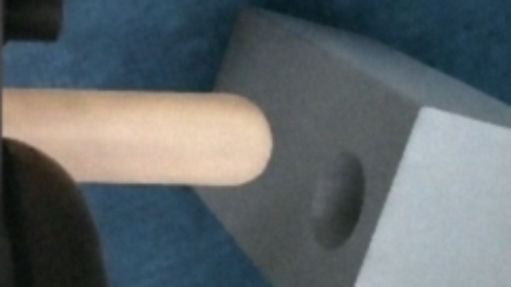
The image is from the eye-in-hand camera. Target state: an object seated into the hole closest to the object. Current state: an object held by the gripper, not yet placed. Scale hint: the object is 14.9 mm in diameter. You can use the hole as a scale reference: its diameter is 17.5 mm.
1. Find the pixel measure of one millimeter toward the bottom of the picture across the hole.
5.8
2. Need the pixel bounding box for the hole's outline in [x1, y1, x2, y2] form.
[311, 151, 364, 250]
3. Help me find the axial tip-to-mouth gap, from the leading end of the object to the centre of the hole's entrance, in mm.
19.0
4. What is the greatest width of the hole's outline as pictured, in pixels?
101
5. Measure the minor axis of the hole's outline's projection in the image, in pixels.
49
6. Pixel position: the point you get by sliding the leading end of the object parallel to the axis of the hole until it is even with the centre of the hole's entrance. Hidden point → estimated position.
(373, 171)
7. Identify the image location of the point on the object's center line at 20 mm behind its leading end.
(142, 137)
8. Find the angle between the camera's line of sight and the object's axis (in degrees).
62
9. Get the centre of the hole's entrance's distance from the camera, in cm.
22.3 cm
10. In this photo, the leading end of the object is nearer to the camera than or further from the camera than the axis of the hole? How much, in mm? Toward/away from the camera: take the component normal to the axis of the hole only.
9.6 mm nearer
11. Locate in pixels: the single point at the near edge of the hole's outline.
(362, 208)
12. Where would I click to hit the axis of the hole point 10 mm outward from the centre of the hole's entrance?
(280, 184)
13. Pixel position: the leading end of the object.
(260, 140)
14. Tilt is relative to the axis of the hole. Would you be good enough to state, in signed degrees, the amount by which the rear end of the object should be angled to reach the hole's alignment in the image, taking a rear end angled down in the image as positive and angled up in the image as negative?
-13°
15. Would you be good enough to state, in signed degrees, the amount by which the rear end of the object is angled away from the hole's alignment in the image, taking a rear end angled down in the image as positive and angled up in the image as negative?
+13°
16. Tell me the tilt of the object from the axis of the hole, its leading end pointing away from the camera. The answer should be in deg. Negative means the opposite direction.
+6
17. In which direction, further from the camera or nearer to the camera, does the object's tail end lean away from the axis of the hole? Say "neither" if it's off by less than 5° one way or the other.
nearer
